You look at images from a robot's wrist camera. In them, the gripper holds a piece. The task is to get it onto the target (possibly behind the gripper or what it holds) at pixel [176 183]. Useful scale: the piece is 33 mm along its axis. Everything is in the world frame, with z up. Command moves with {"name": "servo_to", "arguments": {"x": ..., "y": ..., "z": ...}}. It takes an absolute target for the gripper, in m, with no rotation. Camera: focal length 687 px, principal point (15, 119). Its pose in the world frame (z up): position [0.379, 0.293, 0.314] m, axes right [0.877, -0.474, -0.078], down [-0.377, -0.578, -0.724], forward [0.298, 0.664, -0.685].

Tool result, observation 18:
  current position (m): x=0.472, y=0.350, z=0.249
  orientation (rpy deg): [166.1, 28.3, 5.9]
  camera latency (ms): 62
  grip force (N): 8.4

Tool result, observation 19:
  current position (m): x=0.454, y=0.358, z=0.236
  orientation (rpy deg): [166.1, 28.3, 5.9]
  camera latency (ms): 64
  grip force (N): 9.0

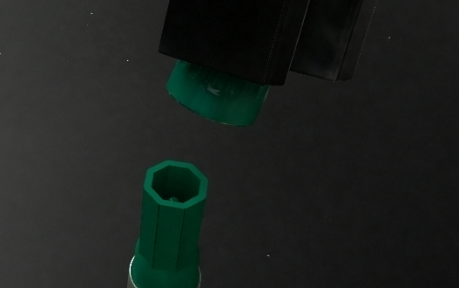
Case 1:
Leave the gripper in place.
{"name": "servo_to", "arguments": {"x": 0.454, "y": 0.358, "z": 0.236}}

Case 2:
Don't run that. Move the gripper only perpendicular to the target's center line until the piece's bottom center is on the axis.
{"name": "servo_to", "arguments": {"x": 0.448, "y": 0.358, "z": 0.236}}
